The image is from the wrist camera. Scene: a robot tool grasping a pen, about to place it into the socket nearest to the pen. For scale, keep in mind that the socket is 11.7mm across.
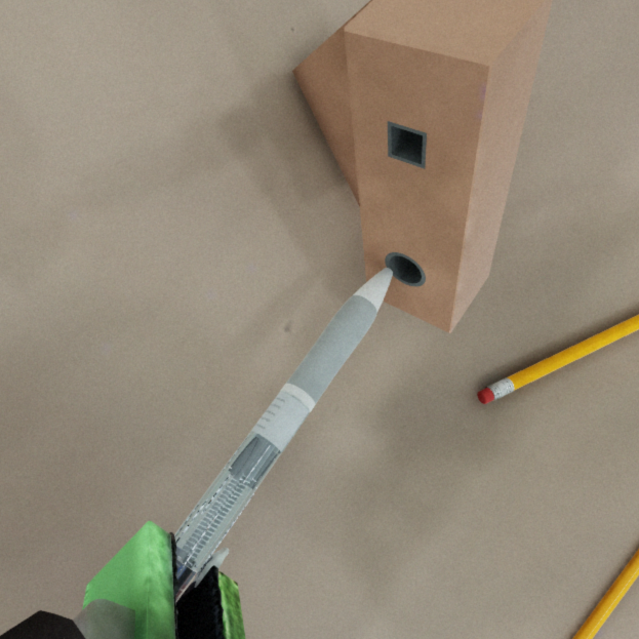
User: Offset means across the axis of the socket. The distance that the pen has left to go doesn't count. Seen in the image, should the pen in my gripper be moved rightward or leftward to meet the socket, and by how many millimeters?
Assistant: Rightward, 3.9 mm
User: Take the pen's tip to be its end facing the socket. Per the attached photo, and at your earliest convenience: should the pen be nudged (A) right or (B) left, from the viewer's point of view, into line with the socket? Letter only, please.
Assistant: A
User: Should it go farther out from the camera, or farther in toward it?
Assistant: Farther in toward the camera, 5.8 mm.
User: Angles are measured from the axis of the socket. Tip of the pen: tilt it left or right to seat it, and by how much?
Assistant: Right by 2°
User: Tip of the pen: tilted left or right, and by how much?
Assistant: Left by 2°
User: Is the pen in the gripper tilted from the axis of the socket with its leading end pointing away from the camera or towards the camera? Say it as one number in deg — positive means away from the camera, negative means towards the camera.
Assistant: 1
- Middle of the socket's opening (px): x=404, y=269
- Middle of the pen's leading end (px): x=388, y=270
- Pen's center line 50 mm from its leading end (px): x=301, y=392
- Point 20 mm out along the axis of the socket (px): x=370, y=315
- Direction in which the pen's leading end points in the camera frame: [0.56, -0.74, 0.37]
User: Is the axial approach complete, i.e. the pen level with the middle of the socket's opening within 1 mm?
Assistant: Yes
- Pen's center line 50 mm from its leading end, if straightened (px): x=297, y=389
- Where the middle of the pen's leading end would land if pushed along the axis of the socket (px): x=389, y=270
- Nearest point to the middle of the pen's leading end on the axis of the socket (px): x=404, y=270
